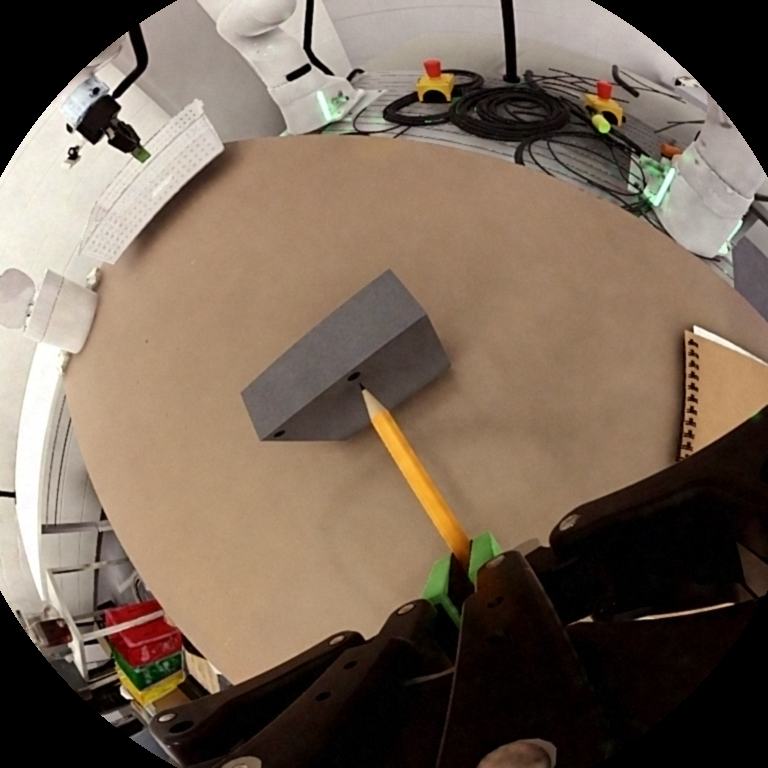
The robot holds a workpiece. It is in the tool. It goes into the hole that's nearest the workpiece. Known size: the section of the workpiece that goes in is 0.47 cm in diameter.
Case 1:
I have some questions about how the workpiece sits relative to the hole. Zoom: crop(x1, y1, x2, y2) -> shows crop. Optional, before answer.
crop(310, 340, 420, 450)
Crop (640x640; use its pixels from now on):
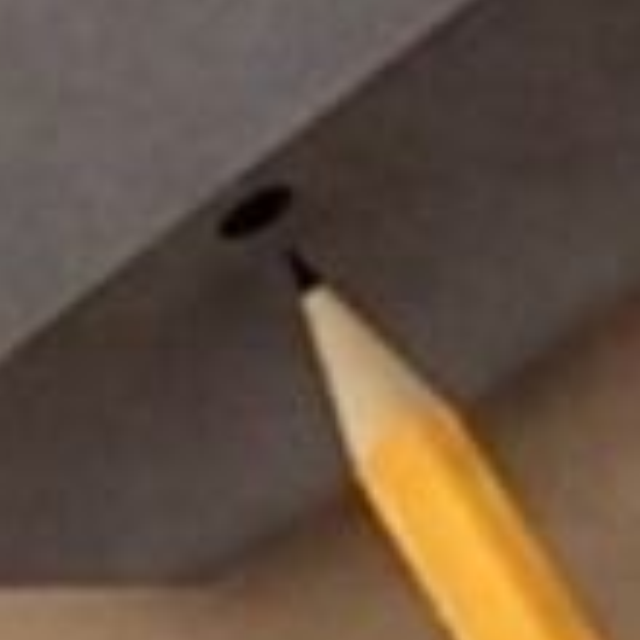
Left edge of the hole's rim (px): (219, 235)
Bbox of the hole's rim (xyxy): [217, 184, 295, 239]
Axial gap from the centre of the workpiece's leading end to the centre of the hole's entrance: 1.9 mm
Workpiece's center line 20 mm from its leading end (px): (436, 493)
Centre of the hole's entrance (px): (256, 212)
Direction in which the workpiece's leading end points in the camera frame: [-0.51, -0.80, 0.32]
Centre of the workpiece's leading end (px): (286, 247)
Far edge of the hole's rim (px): (265, 226)

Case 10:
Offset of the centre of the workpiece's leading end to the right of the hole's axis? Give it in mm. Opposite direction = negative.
0.5
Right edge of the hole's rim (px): (294, 189)

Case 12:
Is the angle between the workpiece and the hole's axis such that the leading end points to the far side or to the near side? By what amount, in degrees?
0°
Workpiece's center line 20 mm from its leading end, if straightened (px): (438, 492)
